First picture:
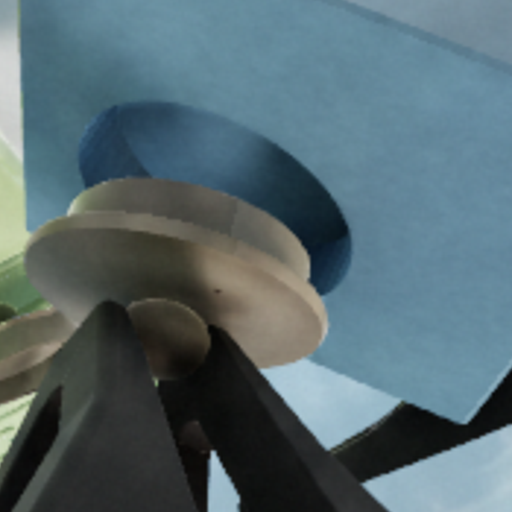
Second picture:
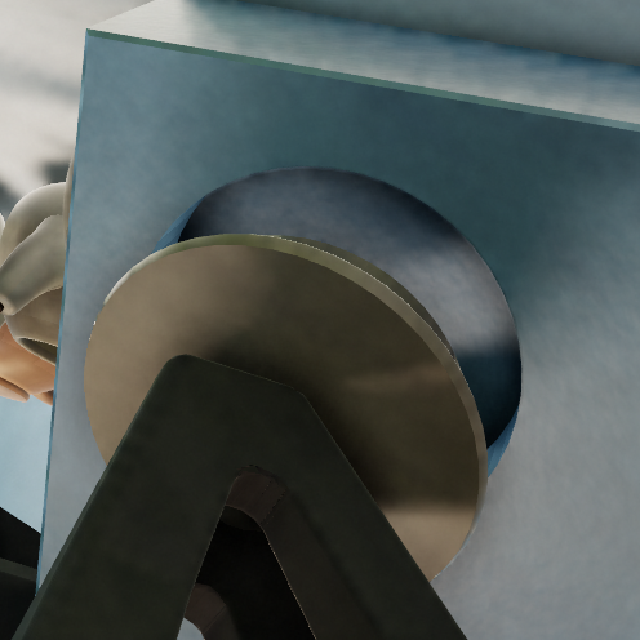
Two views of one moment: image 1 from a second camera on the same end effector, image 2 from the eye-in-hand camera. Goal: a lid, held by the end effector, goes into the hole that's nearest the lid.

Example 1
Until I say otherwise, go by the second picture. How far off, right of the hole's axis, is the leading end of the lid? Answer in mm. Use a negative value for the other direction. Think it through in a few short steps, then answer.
Leading end at (307, 382), hole at (317, 361)
Gap along the axis ≈ 6.9 mm
Pushed straight in, it lands at (322, 360)
Its miss has a component of 4.2 px right
Scale that way ≈ 8.71 px/mm
Offset = 4.2 / 8.71 = 0.5 mm
Answer: 0.5

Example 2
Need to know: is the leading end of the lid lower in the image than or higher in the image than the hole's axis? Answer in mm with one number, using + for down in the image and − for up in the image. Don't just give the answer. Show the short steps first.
Leading end at (307, 382), hole at (317, 361)
Gap along the axis ≈ 6.9 mm
Pushed straight in, it lands at (322, 360)
Its miss has a component of 1.6 px up in the image
Scale that way ≈ 8.31 px/mm
Offset = 1.6 / 8.31 = 0.2 mm
Answer: -0.2

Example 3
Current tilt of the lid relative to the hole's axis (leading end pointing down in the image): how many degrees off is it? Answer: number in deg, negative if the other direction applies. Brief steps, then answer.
Leading end at (307, 382)
10 mm back along its center line: (272, 432)
If it were straight, that would be at (283, 418)
The difference has a component of 16.7 px down in the image
At about 9.02 px/mm, that's 16.7 / 9.02 = 1.9 mm
Its tail end leans asin(1.9 / 10) = 11° that way, so its leading end points up in the image
Answer: -11

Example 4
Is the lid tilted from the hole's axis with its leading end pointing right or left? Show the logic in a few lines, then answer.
Leading end at (307, 382)
10 mm back along its center line: (272, 432)
If it were straight, that would be at (283, 418)
The difference has a component of 11.4 px left
At about 9.48 px/mm, that's 11.4 / 9.48 = 1.2 mm
Its tail end leans asin(1.2 / 10) = 7° that way, so its leading end points right
Answer: Right
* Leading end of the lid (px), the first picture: (189, 242)
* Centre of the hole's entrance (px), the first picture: (210, 211)
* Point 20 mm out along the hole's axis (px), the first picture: (150, 314)
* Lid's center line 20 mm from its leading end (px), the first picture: (152, 366)
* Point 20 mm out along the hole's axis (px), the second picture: (271, 431)
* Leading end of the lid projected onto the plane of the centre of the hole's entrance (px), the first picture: (208, 208)
